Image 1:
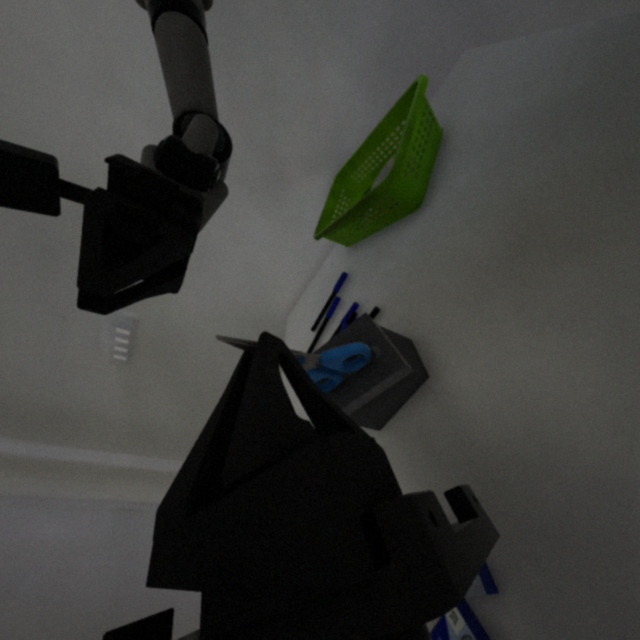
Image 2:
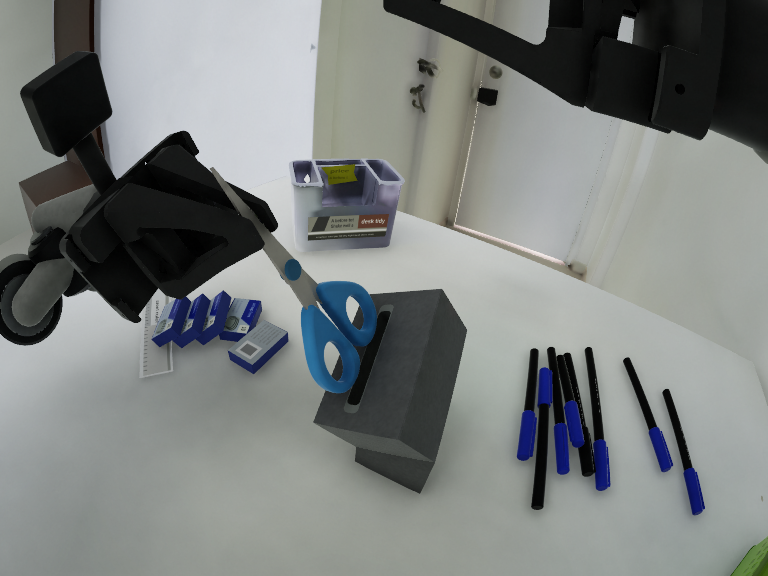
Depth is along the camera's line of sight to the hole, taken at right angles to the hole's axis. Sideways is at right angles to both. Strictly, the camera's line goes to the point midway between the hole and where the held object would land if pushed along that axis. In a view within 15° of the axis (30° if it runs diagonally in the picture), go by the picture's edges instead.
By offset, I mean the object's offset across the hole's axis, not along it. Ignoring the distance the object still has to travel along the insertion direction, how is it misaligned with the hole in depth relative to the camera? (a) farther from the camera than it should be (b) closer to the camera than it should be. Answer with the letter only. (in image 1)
b
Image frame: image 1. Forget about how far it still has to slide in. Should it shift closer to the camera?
No
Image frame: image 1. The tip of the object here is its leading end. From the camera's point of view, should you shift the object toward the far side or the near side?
The far side
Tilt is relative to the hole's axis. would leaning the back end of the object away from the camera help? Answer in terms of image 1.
no
